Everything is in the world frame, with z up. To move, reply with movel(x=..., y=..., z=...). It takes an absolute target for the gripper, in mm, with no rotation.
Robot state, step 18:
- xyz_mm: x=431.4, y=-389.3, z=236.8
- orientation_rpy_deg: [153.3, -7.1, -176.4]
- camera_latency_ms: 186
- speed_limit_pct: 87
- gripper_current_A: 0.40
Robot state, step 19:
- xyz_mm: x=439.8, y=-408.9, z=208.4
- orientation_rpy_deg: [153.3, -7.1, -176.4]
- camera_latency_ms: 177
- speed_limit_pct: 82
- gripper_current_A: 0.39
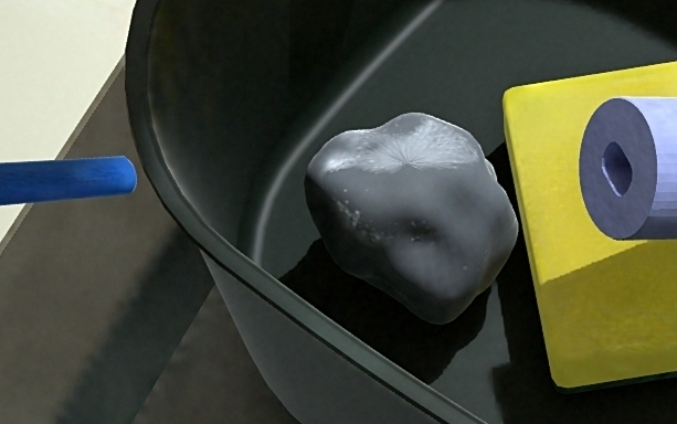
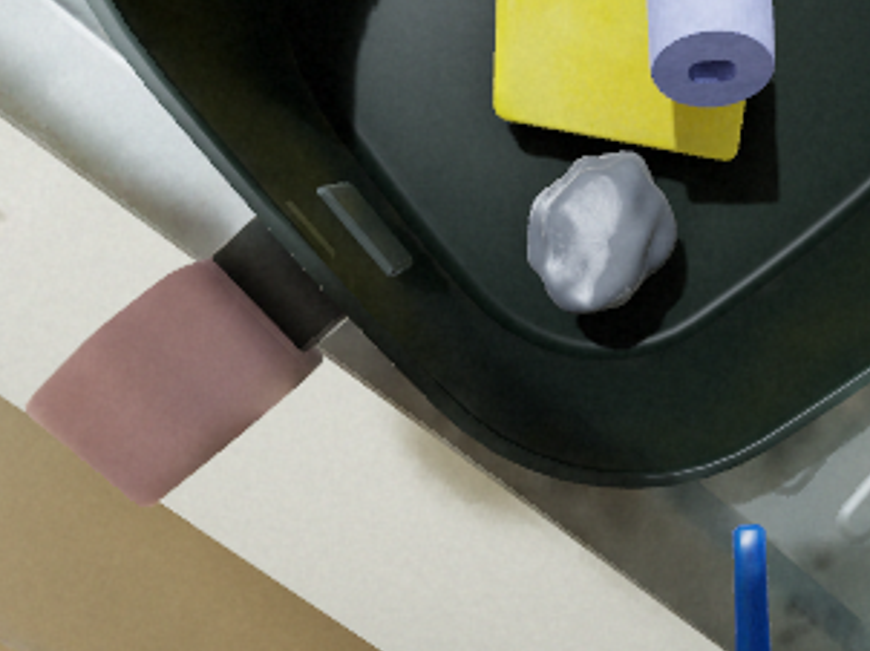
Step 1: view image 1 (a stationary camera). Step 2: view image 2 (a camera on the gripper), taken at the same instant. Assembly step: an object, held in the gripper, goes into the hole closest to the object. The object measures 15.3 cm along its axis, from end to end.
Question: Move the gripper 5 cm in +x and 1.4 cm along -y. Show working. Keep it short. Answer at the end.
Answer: Now at x=439.8, y=-408.9, z=208.4
Move by x=50.0, y=-14.0, z=0.0
x: 439.8 + 50.0 = 489.8
y: -408.9 - 14.0 = -422.9
z: 208.4 + 0.0 = 208.4
Answer: movel(x=489.8, y=-422.9, z=208.4)
